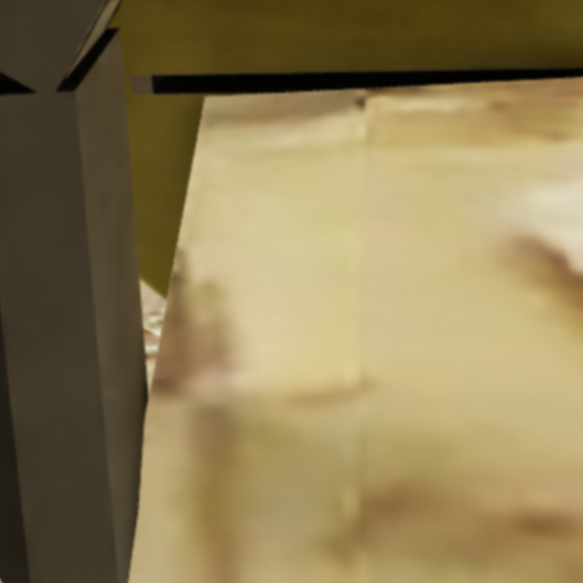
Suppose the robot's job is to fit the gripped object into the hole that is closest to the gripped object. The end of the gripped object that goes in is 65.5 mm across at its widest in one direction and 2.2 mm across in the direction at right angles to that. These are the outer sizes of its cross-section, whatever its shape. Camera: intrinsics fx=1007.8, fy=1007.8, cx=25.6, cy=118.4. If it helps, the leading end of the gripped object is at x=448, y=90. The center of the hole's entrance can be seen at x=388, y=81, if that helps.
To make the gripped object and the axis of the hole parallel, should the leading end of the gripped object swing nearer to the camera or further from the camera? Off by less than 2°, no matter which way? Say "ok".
further
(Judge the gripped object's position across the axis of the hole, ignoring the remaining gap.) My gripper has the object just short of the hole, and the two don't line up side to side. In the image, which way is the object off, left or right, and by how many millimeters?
Right, 7.4 mm
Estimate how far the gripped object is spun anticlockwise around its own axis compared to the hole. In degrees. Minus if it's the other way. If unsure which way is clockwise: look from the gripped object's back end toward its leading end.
-2
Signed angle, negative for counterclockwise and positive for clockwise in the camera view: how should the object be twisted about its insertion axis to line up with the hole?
-2°
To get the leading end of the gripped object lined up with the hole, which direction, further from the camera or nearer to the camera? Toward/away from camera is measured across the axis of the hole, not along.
further
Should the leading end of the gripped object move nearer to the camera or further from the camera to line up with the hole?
further
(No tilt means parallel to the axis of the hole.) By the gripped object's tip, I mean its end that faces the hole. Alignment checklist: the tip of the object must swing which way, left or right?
right
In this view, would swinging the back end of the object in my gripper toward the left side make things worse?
No
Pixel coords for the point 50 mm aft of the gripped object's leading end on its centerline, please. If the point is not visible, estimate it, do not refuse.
x=558, y=383
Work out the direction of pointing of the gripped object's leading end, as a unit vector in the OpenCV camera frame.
[0.16, -0.52, 0.84]
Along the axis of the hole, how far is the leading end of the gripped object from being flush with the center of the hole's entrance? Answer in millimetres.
7.9 mm
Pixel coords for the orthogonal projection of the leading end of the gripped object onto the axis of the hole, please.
x=386, y=105
